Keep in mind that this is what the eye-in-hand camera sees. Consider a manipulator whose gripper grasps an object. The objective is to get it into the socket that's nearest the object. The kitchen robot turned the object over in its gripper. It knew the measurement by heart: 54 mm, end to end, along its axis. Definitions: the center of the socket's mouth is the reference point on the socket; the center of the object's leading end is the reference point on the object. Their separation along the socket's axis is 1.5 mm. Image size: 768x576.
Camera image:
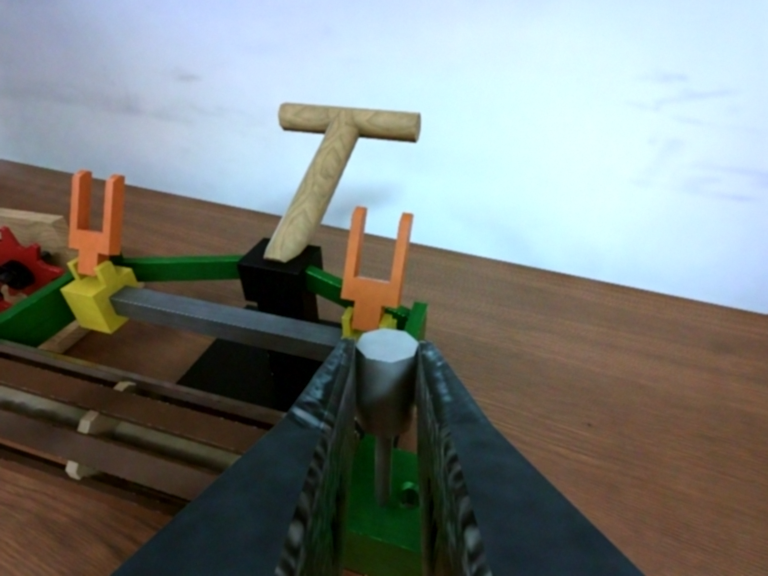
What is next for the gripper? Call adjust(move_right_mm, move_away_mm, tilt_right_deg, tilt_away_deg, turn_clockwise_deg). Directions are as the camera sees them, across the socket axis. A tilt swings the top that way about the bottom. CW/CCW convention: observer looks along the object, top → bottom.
adjust(7.8, 4.2, 0, -12, 0)
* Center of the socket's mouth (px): (409, 495)
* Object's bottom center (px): (382, 505)
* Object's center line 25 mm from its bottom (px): (384, 438)
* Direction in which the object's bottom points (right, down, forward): [-0.02, 0.91, 0.41]
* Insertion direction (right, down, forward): [-0.01, 0.81, 0.59]
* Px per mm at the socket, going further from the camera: 3.4
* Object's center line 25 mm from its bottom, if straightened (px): (382, 456)
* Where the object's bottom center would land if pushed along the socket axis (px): (382, 508)
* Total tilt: 12 deg
